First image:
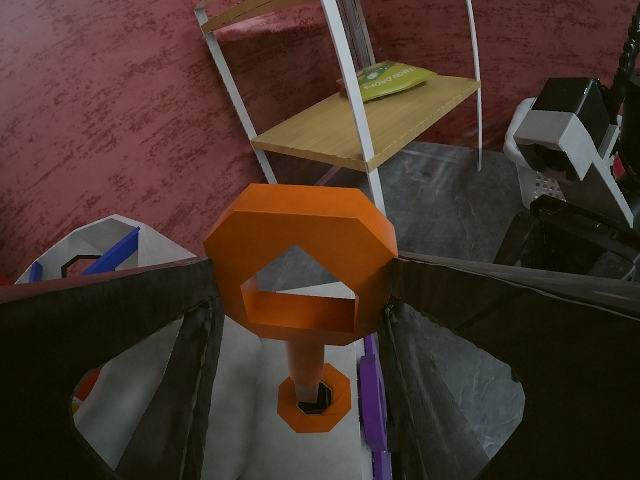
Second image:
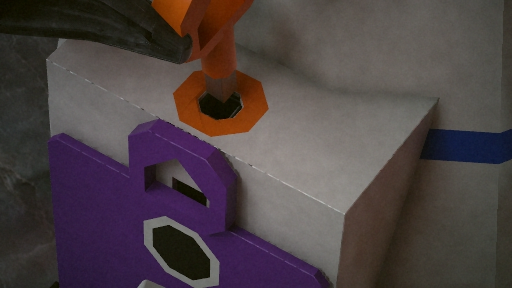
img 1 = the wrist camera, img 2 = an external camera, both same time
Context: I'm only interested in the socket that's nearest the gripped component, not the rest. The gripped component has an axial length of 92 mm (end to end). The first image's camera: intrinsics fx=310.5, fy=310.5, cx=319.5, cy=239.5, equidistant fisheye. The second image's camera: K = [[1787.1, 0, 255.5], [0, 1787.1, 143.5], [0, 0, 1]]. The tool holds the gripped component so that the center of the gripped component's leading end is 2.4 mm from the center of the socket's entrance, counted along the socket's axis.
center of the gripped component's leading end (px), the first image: (308, 396)
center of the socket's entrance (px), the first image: (313, 397)
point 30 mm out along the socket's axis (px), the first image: (289, 369)
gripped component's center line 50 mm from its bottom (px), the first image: (304, 326)
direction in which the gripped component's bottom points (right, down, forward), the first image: [-0.01, 0.80, 0.60]
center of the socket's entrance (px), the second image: (220, 101)
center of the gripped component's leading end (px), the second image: (222, 93)
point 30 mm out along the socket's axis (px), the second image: (222, 41)
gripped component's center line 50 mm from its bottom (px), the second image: (214, 22)
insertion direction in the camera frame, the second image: [-0.04, 0.66, 0.75]
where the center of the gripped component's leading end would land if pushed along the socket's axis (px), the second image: (222, 98)
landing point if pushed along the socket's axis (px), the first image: (309, 398)

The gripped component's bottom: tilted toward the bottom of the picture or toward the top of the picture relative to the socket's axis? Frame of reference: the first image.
down

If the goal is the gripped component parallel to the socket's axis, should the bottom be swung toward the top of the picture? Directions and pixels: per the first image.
yes

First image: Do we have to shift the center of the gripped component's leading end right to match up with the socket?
yes

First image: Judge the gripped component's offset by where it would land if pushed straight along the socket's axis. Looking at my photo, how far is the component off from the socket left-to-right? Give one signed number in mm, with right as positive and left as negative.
-1.6 mm
